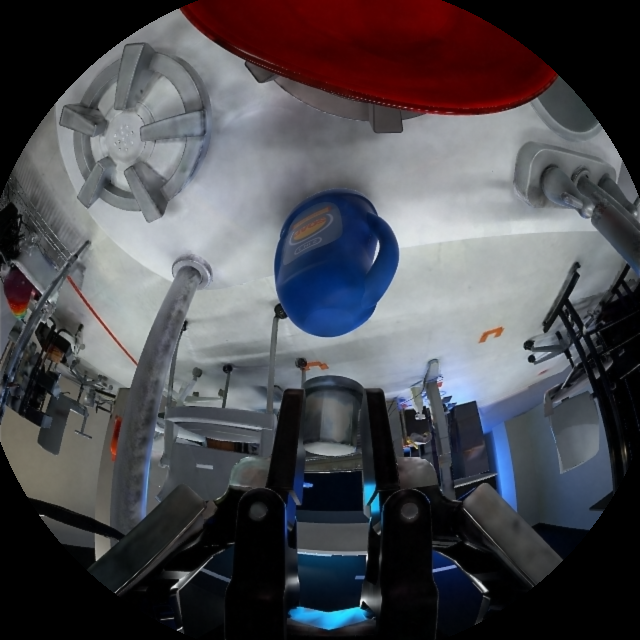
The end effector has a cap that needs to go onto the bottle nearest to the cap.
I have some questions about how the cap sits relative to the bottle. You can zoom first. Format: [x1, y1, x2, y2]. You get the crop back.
[240, 270, 440, 470]
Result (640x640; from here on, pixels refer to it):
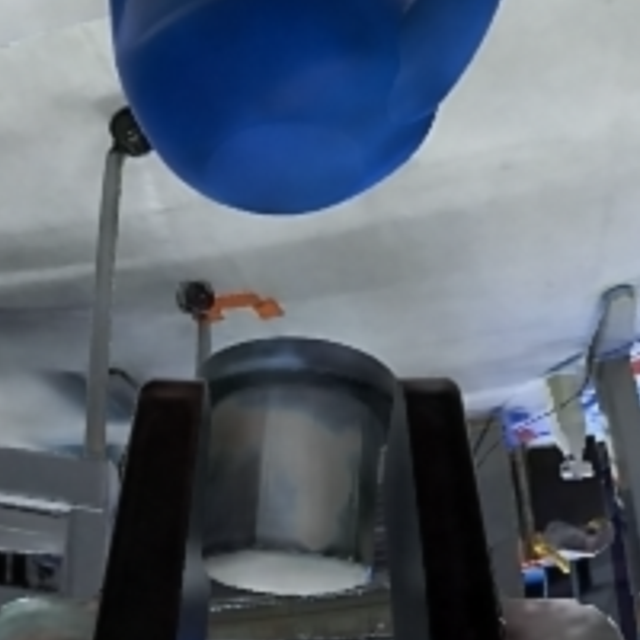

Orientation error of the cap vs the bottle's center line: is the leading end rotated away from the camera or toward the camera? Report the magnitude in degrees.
Away, 10 deg

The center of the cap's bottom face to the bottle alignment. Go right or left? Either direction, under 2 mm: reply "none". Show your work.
Leading end at [296, 392], bottle at [287, 172]
Gap along the axis ≈ 33.1 mm
Pushed straight on, it lands at [288, 178]
Its miss has a component of 0.8 px right
Scale that way ≈ 6.82 px/mm
Offset = 0.8 / 6.82 = 0.1 mm
So: none

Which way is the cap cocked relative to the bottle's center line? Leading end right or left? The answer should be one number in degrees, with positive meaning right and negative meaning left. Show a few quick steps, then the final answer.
Leading end at [296, 392]
20 mm back along its center line: [285, 543]
If it were straight, that would be at [301, 549]
The difference has a component of 15.7 px left
At about 8.87 px/mm, that's 15.7 / 8.87 = 1.8 mm
Its back end leans asin(1.8 / 20) = 5° that way, so its leading end points right
So: 5

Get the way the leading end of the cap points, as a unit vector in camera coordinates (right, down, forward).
[0.09, -0.68, 0.73]

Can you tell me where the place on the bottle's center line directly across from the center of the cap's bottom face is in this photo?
[295, 387]
